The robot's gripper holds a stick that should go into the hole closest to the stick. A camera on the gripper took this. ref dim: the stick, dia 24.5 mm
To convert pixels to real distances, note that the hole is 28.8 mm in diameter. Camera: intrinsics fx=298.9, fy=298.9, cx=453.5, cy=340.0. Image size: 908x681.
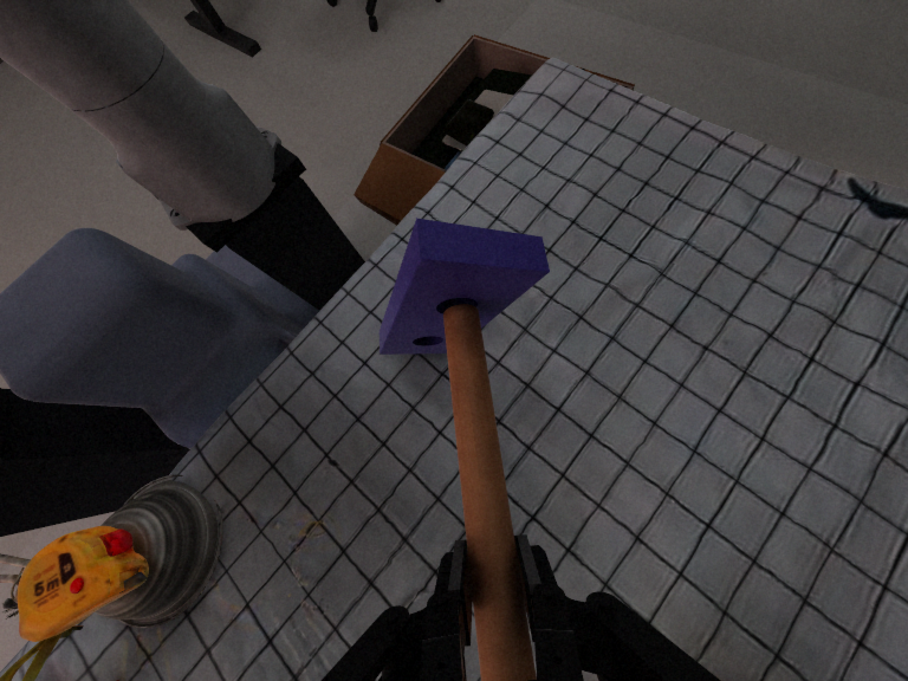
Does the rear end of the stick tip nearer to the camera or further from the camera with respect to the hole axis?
Nearer
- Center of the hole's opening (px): [457, 306]
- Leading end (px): [460, 312]
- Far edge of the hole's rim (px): [458, 314]
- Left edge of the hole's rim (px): [436, 309]
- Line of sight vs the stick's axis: 62 deg
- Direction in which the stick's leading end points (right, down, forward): [-0.11, -0.91, 0.39]
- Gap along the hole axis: 4.3 mm
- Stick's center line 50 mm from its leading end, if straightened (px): [469, 384]
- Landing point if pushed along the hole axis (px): [459, 306]
